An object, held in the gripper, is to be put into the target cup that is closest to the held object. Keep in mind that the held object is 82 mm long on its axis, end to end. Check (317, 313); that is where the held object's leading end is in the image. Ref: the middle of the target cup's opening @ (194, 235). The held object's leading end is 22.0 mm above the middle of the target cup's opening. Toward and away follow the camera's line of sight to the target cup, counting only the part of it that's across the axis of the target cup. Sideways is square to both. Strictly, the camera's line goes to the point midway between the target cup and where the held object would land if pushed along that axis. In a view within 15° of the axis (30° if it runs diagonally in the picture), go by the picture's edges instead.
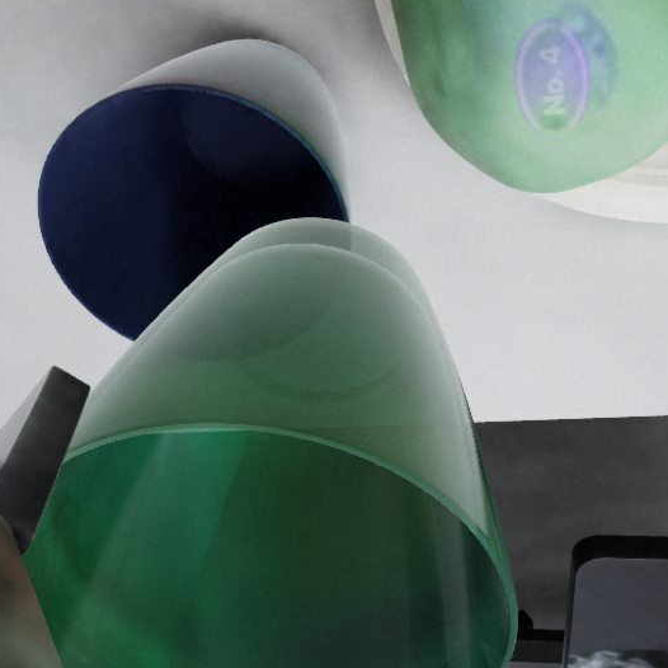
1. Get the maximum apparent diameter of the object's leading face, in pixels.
224 px
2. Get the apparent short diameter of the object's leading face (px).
183 px
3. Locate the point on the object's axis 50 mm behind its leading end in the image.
(287, 473)
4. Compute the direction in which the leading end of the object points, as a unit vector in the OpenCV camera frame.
[0.07, -0.53, 0.85]
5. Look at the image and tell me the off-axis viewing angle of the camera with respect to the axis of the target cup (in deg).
33°
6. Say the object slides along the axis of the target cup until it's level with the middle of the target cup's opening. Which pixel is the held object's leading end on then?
(329, 263)
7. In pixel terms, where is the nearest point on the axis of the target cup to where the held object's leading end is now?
(169, 282)
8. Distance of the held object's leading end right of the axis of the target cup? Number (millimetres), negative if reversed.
+33.7
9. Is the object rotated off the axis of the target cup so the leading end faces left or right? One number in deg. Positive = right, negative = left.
-1
